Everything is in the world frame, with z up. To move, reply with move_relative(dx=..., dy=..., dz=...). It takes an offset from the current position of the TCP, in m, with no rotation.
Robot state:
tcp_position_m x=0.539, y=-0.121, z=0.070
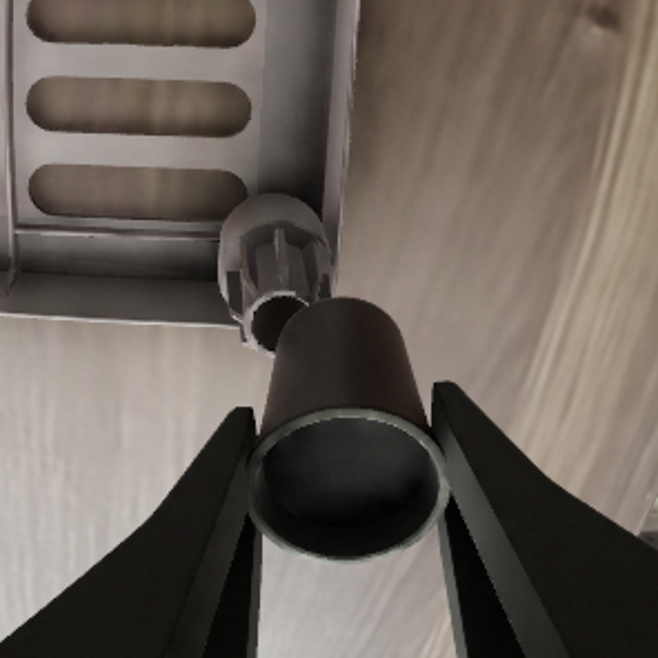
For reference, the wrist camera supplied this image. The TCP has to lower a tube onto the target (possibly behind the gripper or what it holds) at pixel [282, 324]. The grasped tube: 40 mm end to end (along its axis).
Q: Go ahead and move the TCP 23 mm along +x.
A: move_relative(dx=0.023, dy=0.000, dz=0.000)
